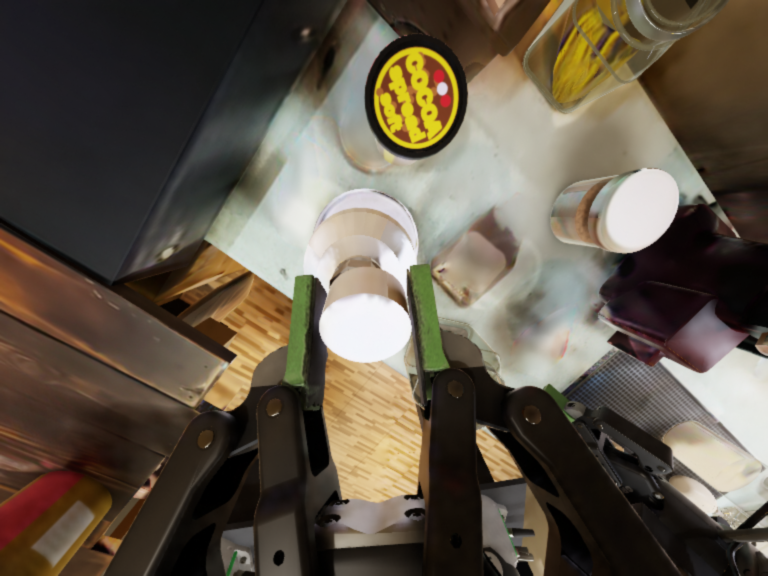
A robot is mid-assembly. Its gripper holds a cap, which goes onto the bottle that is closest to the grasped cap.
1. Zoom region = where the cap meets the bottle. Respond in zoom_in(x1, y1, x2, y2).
zoom_in(320, 230, 470, 380)
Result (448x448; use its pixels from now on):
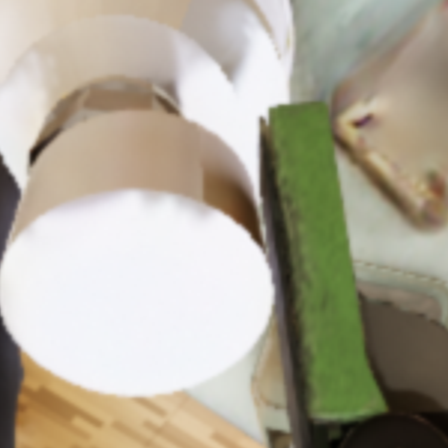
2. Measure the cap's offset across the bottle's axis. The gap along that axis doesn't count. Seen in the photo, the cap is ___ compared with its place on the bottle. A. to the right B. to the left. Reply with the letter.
A
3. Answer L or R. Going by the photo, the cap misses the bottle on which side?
R
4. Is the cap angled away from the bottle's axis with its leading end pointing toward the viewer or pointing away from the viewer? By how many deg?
Toward, 16 degrees
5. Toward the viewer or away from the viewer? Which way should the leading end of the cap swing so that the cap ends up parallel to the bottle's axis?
Away
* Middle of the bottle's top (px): [111, 192]
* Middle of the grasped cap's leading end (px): [140, 212]
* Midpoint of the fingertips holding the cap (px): [135, 158]
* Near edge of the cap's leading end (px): [152, 109]
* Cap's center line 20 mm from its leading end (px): [136, 311]
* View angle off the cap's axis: 36 degrees
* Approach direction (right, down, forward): [-0.06, -0.30, 0.95]
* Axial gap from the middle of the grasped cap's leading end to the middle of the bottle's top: 9.4 mm
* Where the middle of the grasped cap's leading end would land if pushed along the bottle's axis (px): [141, 190]
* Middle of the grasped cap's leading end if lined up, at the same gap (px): [107, 213]
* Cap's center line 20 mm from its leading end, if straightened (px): [138, 272]
